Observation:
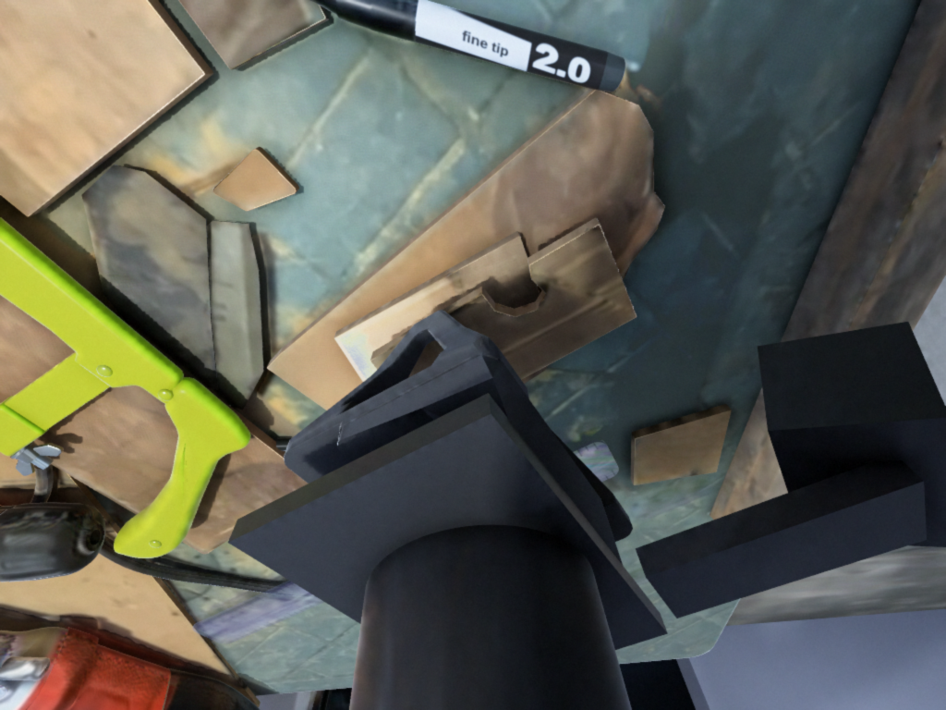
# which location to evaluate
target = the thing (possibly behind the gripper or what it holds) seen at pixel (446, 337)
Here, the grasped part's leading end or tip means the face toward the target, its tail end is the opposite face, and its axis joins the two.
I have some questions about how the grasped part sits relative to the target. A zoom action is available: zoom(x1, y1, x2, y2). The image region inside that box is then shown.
zoom(230, 10, 810, 590)
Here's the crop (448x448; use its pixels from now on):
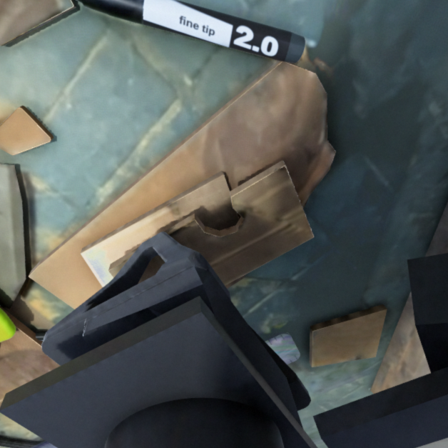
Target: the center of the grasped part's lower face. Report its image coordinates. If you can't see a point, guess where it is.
[208, 248]
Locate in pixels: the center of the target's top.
[166, 252]
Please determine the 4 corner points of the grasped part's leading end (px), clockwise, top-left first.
[103, 267], [281, 159], [314, 229], [151, 318]
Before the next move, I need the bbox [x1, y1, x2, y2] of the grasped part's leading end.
[103, 159, 314, 318]
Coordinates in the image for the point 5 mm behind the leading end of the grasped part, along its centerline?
[209, 253]
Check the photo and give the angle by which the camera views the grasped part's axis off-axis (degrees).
32 deg
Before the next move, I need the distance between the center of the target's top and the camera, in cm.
22.1 cm
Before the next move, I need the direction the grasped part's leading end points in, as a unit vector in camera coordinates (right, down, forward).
[-0.09, -0.55, 0.83]
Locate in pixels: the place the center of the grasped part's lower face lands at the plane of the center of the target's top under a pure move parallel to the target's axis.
[205, 233]
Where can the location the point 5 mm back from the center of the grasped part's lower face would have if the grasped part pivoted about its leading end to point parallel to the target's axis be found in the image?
[209, 253]
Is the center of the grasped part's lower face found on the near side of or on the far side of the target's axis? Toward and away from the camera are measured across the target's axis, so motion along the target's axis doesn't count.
near side
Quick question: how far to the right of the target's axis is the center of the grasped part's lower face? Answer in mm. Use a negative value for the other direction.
24.2
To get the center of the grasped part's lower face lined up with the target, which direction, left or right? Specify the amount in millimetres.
left, 24.2 mm
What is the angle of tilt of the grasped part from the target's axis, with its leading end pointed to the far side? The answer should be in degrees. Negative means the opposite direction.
0
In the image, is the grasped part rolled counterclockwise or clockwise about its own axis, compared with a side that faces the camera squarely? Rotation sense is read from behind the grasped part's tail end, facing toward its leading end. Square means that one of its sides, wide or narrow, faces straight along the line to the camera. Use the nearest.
counterclockwise
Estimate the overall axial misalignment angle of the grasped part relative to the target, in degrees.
1 deg
